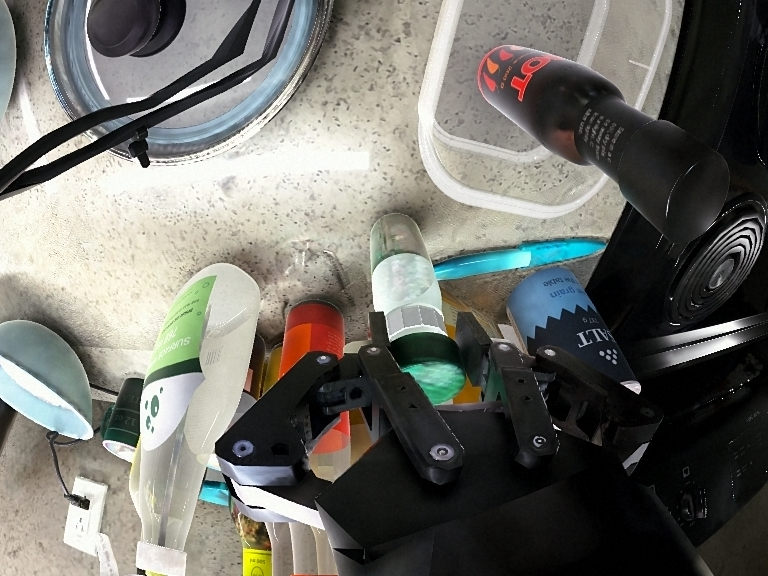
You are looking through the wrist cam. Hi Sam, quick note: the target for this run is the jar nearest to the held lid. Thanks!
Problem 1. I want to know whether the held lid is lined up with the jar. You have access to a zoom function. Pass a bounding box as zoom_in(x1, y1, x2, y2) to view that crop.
zoom_in(340, 300, 470, 430)
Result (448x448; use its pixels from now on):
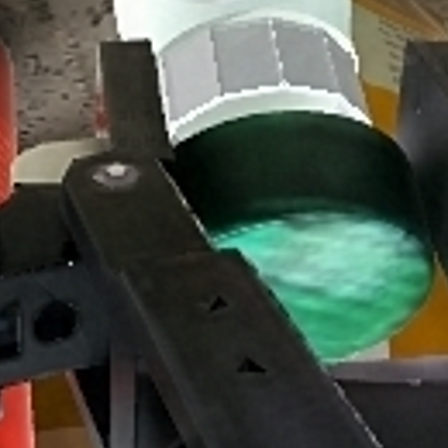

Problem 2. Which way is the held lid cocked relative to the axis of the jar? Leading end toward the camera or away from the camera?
away

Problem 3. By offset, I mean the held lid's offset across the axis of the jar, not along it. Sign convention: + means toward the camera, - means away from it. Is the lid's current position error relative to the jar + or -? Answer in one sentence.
The error is +.

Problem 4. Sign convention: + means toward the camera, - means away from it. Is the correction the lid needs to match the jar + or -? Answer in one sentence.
The correction is -.

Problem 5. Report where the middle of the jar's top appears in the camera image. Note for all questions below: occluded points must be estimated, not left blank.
[262, 158]

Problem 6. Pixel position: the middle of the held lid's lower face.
[274, 202]

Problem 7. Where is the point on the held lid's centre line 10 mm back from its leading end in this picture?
[284, 258]

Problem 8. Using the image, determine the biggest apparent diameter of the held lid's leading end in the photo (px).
284

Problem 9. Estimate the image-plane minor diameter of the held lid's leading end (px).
170

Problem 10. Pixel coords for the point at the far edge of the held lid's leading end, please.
[288, 279]

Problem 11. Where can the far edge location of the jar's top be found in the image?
[274, 219]

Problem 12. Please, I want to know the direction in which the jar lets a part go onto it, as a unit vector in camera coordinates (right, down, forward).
[-0.09, -0.68, 0.73]

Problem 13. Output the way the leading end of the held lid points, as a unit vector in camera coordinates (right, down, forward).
[-0.07, -0.65, 0.76]

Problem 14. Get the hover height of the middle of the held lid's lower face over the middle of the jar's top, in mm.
13.9

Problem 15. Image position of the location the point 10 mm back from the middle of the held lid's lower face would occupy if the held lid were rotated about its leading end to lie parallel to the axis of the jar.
[285, 259]

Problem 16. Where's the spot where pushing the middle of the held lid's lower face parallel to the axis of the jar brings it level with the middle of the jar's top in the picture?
[260, 128]
